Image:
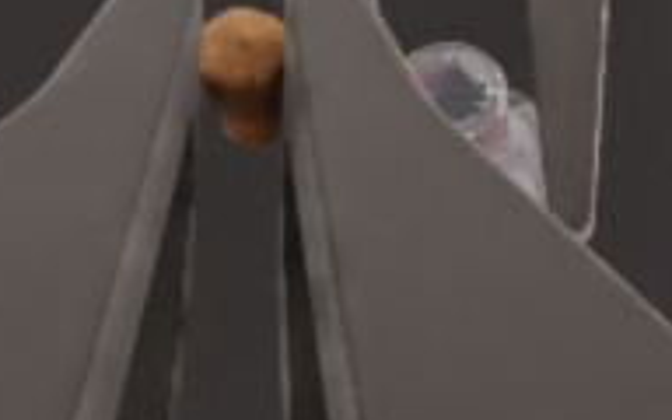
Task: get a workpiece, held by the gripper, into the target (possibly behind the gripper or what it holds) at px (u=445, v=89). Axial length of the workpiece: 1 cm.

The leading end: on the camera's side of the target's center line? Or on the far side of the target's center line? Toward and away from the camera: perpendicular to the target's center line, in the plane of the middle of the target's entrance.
Camera's side
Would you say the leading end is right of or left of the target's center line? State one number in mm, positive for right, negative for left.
-15.4
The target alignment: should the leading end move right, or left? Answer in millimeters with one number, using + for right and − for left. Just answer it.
15.4
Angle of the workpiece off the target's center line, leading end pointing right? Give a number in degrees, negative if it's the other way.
0
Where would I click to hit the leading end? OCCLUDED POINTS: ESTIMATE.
(259, 122)
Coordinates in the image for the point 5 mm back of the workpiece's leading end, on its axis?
(249, 83)
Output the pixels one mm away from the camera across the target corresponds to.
9.7
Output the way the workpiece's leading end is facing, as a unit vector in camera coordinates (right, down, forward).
[0.15, 0.73, 0.67]
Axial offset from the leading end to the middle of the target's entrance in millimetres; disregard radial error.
11.6 mm
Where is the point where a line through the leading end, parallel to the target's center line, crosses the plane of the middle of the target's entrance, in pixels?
(282, 205)
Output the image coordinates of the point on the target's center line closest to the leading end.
(430, 3)
